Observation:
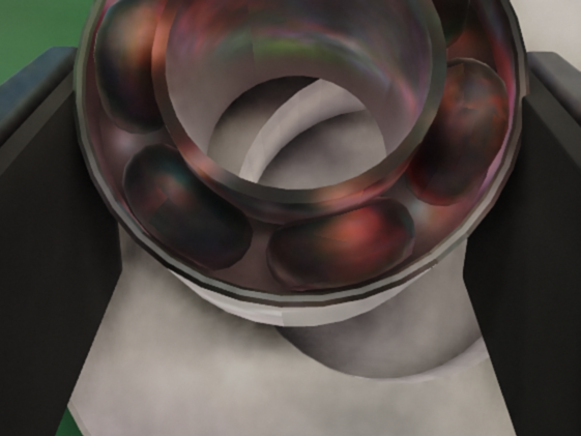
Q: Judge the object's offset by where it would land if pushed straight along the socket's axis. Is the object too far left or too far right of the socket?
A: left

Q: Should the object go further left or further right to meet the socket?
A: right

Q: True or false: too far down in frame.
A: False

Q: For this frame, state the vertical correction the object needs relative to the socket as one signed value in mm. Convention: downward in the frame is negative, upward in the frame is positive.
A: -7.2 mm
